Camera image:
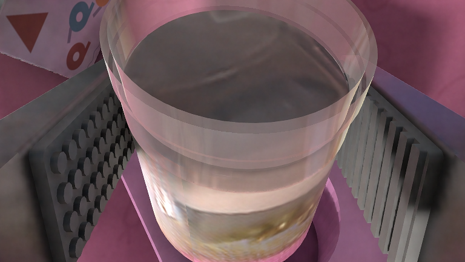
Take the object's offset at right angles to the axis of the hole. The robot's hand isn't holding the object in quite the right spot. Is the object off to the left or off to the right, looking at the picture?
It's off to the left.
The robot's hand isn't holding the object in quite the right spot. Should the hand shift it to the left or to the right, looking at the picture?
It should shift it to the right.
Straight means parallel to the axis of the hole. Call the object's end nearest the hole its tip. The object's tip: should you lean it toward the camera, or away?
away
